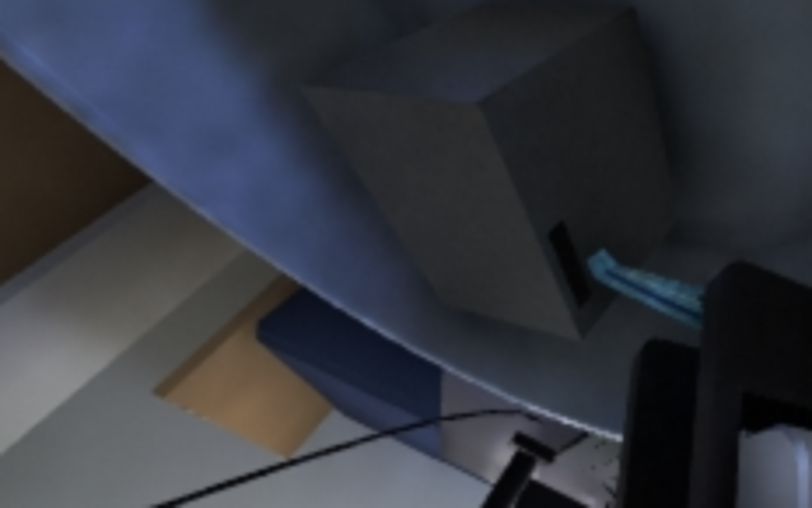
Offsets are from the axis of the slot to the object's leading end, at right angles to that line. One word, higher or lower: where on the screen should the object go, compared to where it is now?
lower

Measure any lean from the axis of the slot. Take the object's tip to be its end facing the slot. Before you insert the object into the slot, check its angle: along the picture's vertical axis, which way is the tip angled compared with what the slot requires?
Up

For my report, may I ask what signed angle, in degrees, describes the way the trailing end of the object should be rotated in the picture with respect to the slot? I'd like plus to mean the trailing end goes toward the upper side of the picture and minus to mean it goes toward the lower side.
+10°

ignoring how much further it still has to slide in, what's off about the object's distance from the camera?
it's too far
